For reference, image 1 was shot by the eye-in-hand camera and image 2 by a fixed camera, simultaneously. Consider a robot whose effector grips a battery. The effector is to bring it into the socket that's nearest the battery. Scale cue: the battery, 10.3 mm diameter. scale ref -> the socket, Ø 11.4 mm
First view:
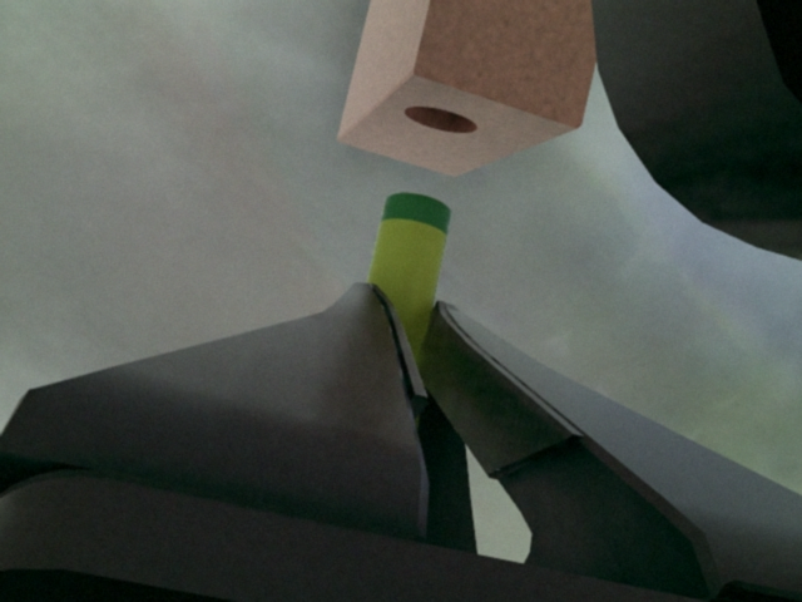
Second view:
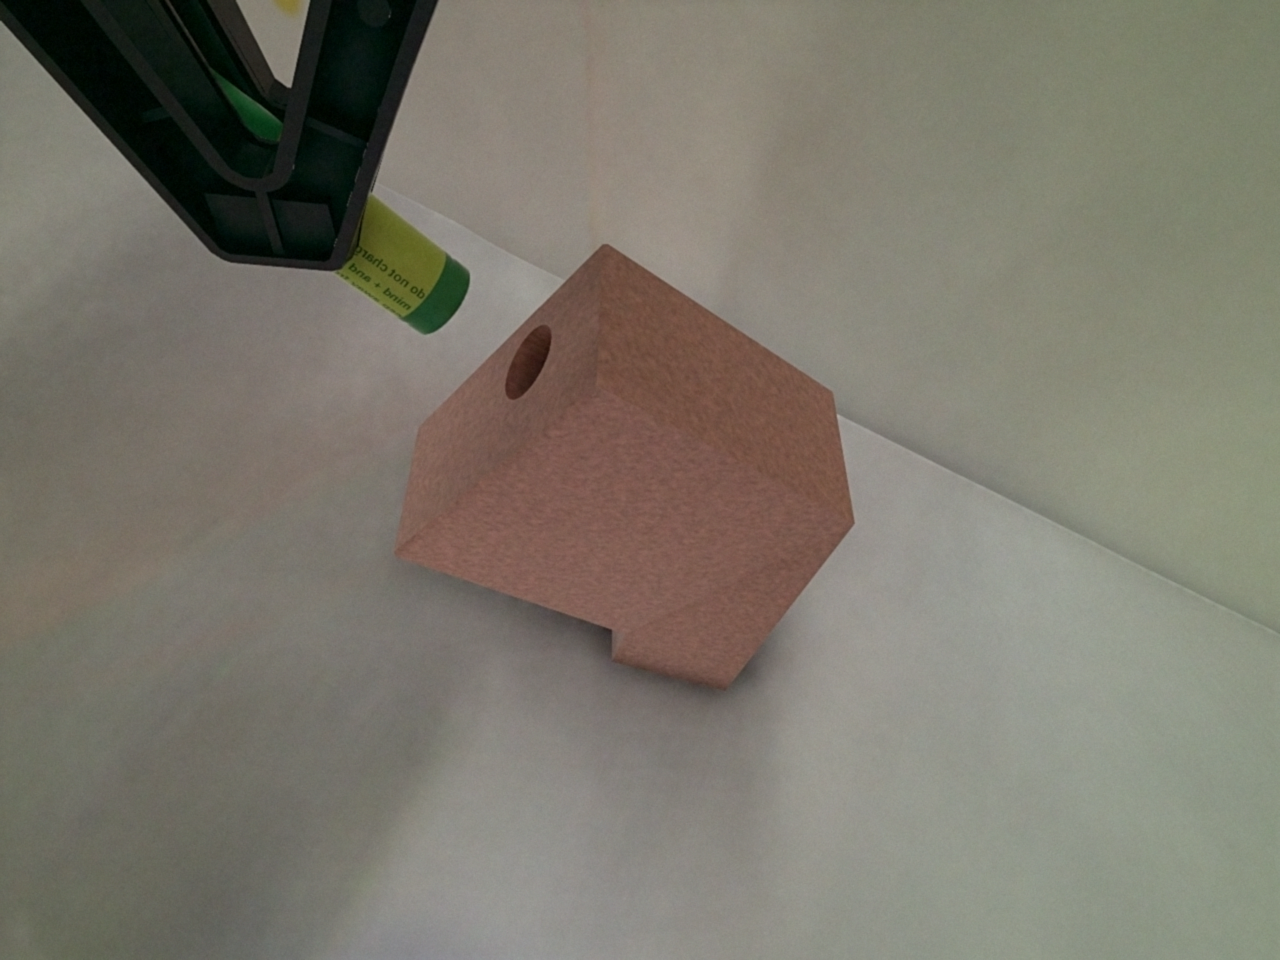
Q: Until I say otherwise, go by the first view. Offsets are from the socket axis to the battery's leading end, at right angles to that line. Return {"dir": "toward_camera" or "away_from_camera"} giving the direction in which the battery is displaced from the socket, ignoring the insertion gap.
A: {"dir": "toward_camera"}
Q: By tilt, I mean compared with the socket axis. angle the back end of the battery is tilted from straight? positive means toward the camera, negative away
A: +10°
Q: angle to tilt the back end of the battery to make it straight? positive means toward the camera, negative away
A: -10°
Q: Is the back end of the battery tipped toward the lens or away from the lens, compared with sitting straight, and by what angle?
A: Toward the lens, 10°
